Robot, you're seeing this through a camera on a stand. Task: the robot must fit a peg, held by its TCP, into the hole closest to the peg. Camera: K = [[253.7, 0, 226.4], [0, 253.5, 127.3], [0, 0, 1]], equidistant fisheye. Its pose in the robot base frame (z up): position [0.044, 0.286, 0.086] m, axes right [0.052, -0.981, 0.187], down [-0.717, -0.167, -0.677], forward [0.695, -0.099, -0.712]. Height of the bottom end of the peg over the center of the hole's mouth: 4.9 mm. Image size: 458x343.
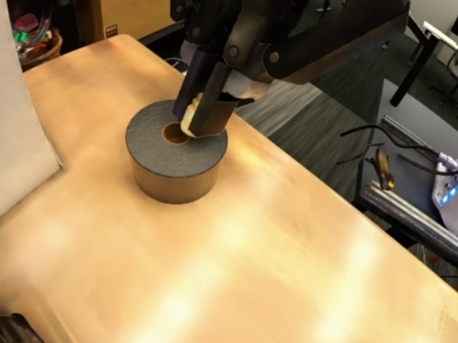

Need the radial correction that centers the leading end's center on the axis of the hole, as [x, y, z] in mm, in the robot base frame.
[1.0, 8.2, 0.0]
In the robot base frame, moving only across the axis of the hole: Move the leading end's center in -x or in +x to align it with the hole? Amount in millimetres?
+x, 1.0 mm
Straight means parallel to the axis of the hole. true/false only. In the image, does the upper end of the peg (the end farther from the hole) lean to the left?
false
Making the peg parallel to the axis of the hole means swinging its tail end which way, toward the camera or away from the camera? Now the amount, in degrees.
toward, 18°
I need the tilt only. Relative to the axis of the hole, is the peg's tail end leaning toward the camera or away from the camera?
away
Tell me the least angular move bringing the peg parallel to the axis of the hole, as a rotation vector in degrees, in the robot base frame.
[-12, -19, 0]
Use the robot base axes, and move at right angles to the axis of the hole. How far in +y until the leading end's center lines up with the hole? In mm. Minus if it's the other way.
8.2
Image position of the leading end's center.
[192, 130]
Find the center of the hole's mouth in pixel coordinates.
[177, 132]
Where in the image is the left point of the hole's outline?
[163, 131]
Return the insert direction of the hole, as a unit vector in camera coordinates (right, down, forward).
[-0.19, 0.68, 0.71]
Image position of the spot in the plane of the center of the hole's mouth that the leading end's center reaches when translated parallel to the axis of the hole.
[191, 136]
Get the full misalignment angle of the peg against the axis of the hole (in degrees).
23°
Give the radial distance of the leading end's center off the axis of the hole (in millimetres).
8.2 mm
